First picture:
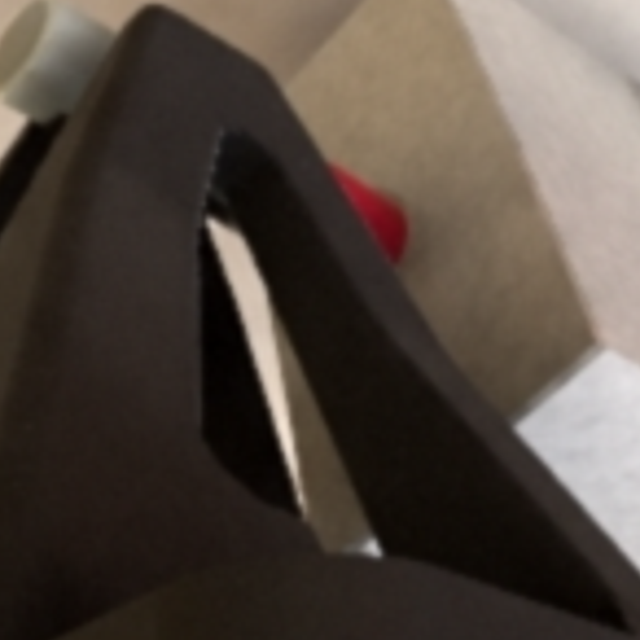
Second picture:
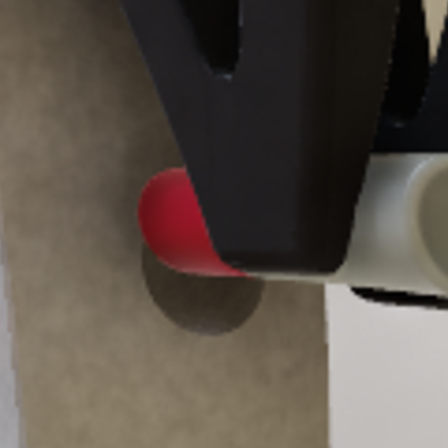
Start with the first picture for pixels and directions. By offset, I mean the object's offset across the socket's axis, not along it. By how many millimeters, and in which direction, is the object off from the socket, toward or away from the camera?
5 mm toward the camera
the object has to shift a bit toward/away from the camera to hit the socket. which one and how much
away, 5 mm
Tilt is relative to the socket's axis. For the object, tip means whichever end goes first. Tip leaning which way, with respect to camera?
Away from the camera.
